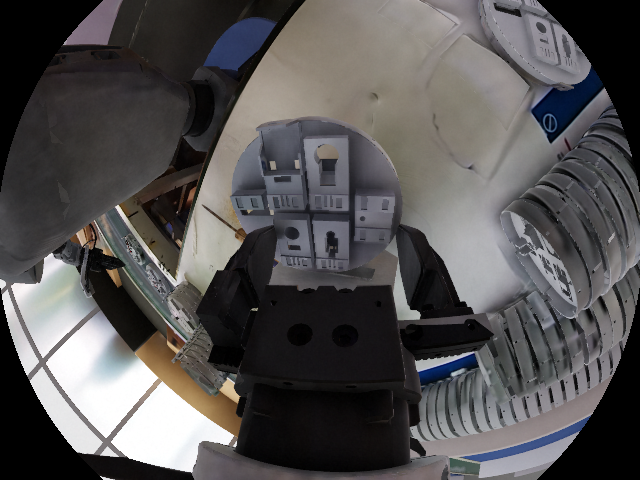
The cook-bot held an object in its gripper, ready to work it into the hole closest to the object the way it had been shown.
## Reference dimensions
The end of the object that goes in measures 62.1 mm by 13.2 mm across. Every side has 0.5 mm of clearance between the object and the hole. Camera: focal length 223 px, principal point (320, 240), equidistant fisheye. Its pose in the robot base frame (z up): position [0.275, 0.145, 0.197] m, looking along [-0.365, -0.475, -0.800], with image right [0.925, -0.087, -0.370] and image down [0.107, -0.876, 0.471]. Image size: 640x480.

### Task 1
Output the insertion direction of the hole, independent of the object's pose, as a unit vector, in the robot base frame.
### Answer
[0.00, -1.00, 0.00]
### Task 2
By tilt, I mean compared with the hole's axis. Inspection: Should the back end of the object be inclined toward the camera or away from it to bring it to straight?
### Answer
The back end should be inclined 10° away from the camera.
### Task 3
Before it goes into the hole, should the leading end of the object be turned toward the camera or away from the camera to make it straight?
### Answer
toward
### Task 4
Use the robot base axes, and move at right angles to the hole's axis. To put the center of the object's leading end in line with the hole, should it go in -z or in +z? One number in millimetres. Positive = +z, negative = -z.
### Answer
-6
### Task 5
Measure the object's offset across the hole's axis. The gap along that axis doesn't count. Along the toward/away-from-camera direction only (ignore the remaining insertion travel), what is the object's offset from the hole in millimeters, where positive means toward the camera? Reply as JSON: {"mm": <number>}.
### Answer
{"mm": 2}
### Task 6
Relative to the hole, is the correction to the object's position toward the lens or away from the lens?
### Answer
Away from the lens
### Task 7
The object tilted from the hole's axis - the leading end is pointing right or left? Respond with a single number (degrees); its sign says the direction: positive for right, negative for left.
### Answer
-1
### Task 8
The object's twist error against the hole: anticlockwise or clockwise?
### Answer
The twist error is anticlockwise.
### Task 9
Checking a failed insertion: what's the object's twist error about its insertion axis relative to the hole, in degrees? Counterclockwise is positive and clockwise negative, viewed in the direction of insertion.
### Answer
11°
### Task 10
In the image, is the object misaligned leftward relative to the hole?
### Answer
Yes
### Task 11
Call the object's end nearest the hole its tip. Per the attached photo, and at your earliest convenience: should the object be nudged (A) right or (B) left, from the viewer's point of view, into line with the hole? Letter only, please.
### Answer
A
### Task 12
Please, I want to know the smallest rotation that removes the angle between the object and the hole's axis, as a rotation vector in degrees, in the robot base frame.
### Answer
[-9, 0, 4]
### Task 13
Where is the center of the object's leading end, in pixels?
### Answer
(319, 267)
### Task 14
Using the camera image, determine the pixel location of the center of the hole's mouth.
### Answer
(333, 268)
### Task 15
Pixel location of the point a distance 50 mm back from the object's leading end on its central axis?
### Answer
(314, 209)
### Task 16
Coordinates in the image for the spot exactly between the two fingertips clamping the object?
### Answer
(336, 226)
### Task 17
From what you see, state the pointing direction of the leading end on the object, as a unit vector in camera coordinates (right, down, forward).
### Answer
[0.07, 0.79, 0.62]
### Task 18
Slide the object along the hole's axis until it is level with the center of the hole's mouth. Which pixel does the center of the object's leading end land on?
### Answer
(320, 271)
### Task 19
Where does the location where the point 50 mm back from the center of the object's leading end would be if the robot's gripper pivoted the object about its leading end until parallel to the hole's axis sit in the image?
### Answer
(313, 204)
